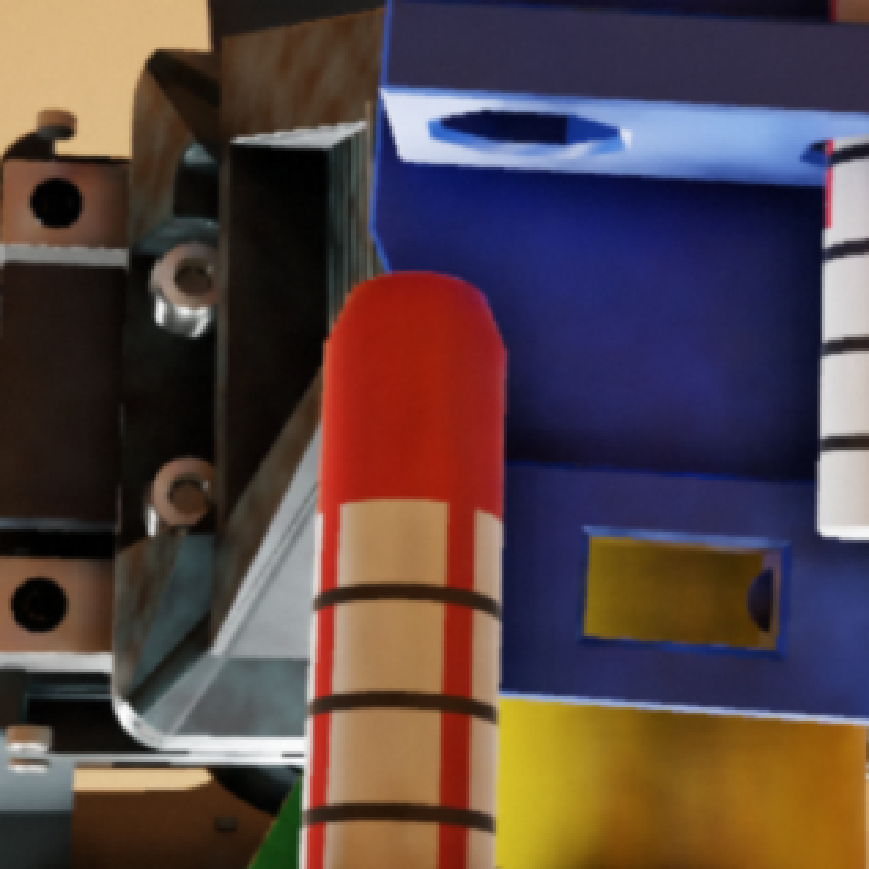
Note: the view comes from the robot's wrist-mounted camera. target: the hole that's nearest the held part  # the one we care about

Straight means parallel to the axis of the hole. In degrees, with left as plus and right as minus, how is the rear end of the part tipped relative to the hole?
-2°
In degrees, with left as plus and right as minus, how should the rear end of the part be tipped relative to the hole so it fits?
+2°
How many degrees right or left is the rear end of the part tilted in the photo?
2° right.
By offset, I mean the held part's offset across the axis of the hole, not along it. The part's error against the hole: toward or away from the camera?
Toward
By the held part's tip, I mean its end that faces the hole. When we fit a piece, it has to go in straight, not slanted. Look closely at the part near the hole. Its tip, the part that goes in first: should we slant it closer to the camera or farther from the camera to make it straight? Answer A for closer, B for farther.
A
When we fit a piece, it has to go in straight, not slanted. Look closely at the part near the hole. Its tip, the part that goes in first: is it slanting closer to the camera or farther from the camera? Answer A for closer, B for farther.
B
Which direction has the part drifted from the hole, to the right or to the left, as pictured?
It has drifted to the left.
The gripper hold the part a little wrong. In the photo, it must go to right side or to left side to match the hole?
Right side
